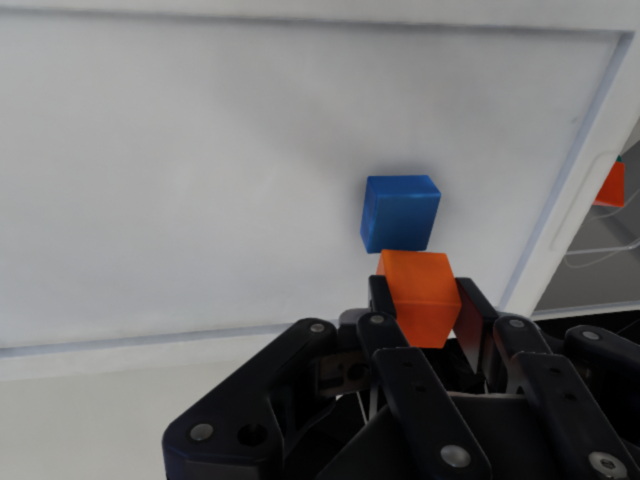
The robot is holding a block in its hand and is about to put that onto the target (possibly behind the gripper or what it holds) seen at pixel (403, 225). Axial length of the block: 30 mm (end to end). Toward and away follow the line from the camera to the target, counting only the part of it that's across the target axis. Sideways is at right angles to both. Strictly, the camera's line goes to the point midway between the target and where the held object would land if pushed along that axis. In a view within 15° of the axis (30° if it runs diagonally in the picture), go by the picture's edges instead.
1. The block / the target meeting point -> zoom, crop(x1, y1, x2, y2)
crop(250, 170, 490, 410)
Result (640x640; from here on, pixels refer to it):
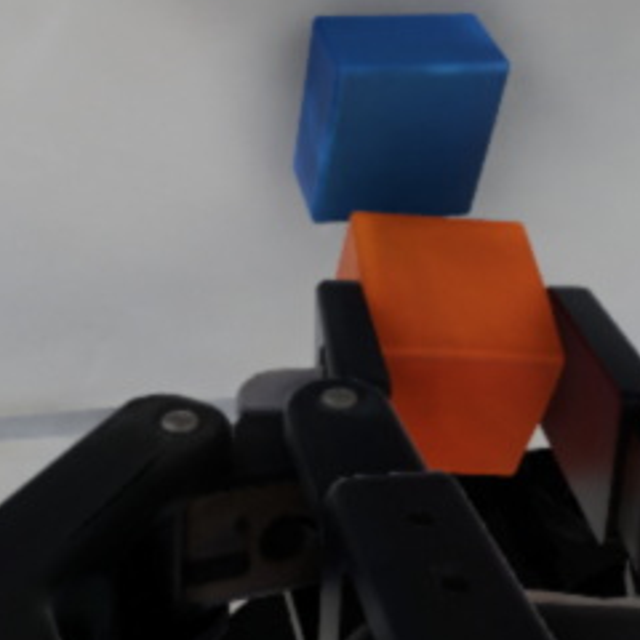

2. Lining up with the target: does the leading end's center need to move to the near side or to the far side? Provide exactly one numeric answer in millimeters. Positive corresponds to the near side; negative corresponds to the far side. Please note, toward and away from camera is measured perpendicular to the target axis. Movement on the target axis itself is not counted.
17.6

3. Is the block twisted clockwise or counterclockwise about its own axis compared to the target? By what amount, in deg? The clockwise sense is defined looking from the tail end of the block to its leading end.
Clockwise, 1°

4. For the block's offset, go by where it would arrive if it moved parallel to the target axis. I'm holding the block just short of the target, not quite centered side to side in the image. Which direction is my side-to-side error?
Leftward.

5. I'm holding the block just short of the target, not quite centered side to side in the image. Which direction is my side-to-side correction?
Rightward.

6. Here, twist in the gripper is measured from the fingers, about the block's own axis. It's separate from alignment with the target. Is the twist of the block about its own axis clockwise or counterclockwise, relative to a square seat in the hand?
Clockwise

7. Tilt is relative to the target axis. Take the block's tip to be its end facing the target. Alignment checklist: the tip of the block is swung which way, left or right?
right

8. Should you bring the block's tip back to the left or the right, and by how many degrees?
The left, 9°

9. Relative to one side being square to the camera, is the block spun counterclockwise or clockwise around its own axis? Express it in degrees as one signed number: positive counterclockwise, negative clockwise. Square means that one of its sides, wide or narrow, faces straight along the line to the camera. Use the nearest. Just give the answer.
-21
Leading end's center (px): (418, 276)
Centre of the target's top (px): (409, 148)
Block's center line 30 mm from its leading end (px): (448, 418)
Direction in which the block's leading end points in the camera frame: [0.01, -0.66, 0.76]
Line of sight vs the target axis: 42°
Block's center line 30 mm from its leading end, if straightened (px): (482, 411)
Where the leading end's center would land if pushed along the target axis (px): (398, 235)
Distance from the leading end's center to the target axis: 19.5 mm
